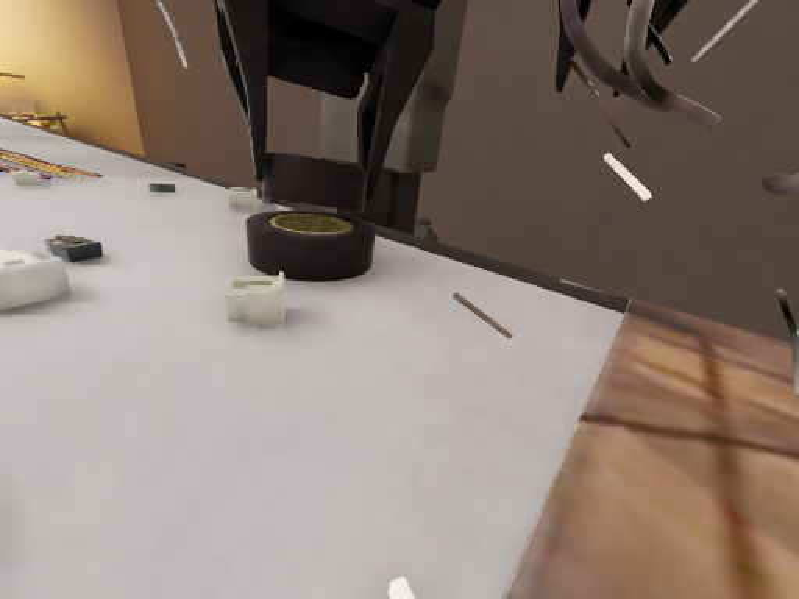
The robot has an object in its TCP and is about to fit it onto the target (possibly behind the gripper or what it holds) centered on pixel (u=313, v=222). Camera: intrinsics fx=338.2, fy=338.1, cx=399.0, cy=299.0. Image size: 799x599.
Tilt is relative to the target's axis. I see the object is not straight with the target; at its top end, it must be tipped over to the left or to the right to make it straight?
It must be tipped to the left.
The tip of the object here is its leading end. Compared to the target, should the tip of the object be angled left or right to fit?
Right.
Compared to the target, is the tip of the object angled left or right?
Left.
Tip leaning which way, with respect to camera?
Toward the camera.
